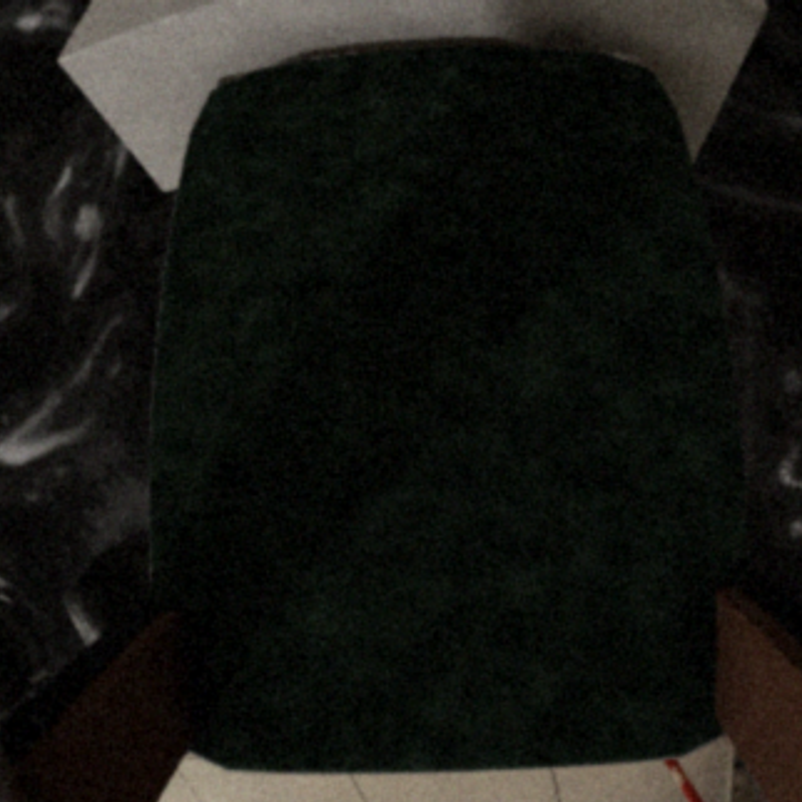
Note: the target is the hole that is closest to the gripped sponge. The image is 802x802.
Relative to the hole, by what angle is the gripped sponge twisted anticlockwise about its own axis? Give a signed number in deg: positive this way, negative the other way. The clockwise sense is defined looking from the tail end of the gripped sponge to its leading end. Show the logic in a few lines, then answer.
Across its leading end, its midline runs from (250, 106) to (616, 90)
Matched to the hole, that would run from (251, 109) to (616, 87)
So it's rolled about 2° clockwise
=> -2
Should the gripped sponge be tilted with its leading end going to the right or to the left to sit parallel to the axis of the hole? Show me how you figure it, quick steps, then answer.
Leading end at (432, 83)
50 mm back along its center line: (439, 319)
If it were straight, that would be at (428, 314)
The difference has a component of 11.1 px to the right
At about 7.34 px/mm, that's 11.1 / 7.34 = 1.5 mm
Its tail end leans asin(1.5 / 50) = 2° that way, so its leading end points to the left
=> right
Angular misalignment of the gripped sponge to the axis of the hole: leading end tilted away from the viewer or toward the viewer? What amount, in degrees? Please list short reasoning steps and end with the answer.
Leading end at (432, 83)
50 mm back along its center line: (439, 319)
If it were straight, that would be at (428, 314)
The difference has a component of 5.8 px away from the viewer
At about 3.25 px/mm, that's 5.8 / 3.25 = 1.8 mm
Its tail end leans asin(1.8 / 50) = 2° that way, so its leading end points toward the viewer
=> 2 deg toward
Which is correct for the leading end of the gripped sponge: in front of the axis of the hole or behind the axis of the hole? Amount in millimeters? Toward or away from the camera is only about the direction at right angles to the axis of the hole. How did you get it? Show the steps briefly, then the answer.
Leading end at (432, 83), hole at (429, 90)
Gap along the axis ≈ 7.0 mm
Pushed straight in, it lands at (432, 62)
Its miss has a component of 28.1 px toward the viewer
Scale that way ≈ 3.71 px/mm
Offset = 28.1 / 3.71 = 7.6 mm
=> 7.6 mm in front
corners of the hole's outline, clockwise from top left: (212, 79), (648, 57), (623, 136), (250, 151)
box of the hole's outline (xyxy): [212, 57, 648, 151]
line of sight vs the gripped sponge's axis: 42 deg
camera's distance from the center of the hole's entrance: 12.6 cm
